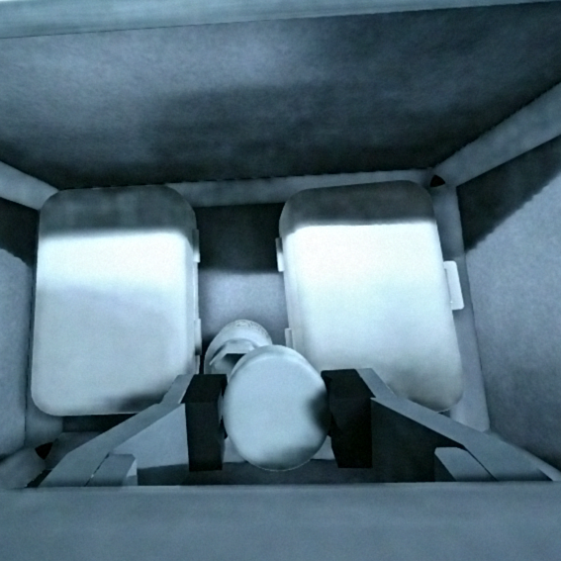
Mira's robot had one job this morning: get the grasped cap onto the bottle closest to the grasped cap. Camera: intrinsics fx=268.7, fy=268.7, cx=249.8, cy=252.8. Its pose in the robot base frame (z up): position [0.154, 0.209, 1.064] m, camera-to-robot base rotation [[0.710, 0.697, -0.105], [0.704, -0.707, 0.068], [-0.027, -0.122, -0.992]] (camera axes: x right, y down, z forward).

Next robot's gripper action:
Tilt the grasped cap's back end 4° farther from the camera, pivoting on its leading end. Shift the grasped cap 12.9 mm left and 2.5 mm farther from the camera. Then guide it straight on.
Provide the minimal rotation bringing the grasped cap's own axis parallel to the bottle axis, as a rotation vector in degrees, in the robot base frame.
[3, 2, 0]
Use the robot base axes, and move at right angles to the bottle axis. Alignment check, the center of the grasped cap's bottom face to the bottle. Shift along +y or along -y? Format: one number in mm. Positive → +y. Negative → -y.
-10.5
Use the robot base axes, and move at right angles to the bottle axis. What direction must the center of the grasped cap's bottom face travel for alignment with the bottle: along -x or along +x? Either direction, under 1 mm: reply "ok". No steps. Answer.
-x
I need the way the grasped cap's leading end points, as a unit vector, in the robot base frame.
[0.04, -0.05, -1.00]
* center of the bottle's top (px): (236, 380)
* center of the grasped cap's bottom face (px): (273, 393)
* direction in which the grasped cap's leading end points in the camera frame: [0.02, 0.19, 0.98]
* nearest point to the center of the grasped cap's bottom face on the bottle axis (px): (232, 399)
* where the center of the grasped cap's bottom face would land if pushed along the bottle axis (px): (270, 375)
